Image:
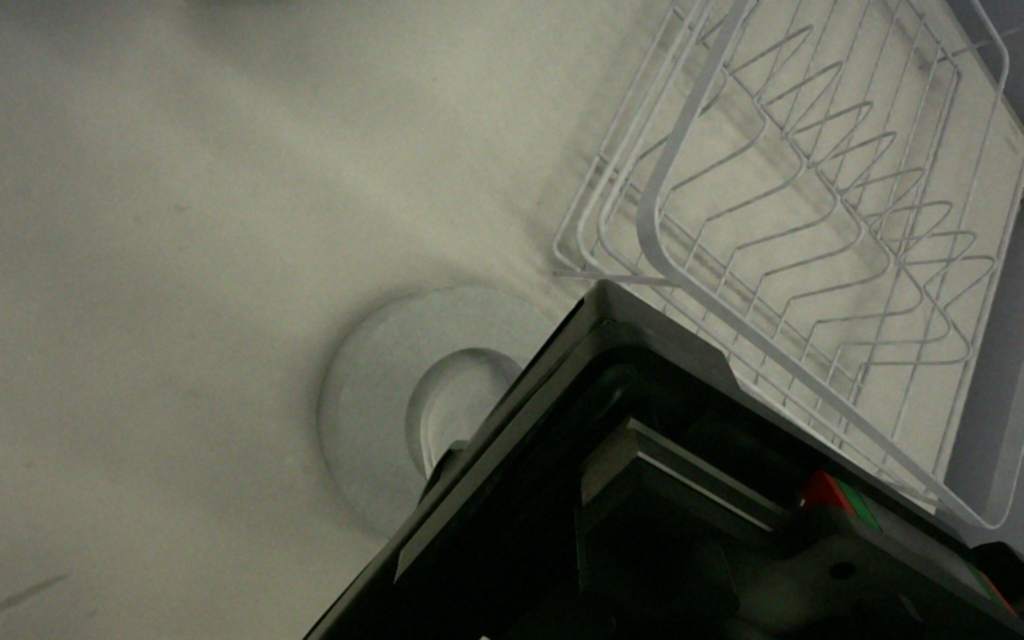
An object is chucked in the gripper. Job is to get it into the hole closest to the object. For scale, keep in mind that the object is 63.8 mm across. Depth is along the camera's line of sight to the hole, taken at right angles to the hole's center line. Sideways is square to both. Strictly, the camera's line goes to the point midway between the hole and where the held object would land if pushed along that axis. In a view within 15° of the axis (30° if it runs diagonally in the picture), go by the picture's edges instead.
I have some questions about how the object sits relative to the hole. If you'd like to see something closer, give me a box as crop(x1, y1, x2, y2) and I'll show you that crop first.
crop(330, 310, 620, 600)
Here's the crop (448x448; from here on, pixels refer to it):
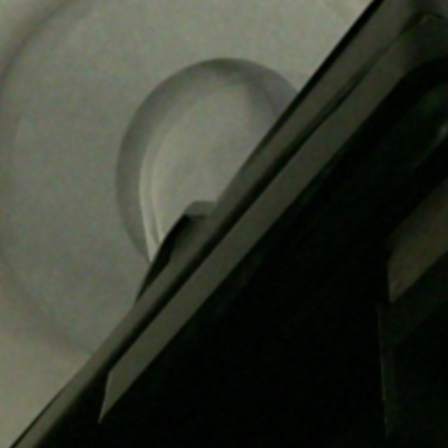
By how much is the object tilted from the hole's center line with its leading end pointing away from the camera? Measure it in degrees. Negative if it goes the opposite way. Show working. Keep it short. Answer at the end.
Leading end at (263, 185)
10 mm back along its center line: (267, 202)
If it were straight, that would be at (281, 191)
The difference has a component of 8.4 px nearer to the camera
At about 3.46 px/mm, that's 8.4 / 3.46 = 2.4 mm
Its back end leans asin(2.4 / 10) = 14° that way, so its leading end points further from the camera
Final answer: 14
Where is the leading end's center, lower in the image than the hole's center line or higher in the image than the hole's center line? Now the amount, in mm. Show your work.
Leading end at (263, 185), hole at (225, 171)
Gap along the axis ≈ 24.5 mm
Pushed straight in, it lands at (223, 171)
Its miss has a component of 0.5 px toward the bottom of the picture
Scale that way ≈ 3.57 px/mm
Offset = 0.5 / 3.57 = 0.1 mm
Final answer: 0.1 mm lower
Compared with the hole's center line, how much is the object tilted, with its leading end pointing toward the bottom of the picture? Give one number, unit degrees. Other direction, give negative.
-22
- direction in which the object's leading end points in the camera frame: [-0.12, -0.25, 0.96]
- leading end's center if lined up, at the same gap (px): (264, 185)
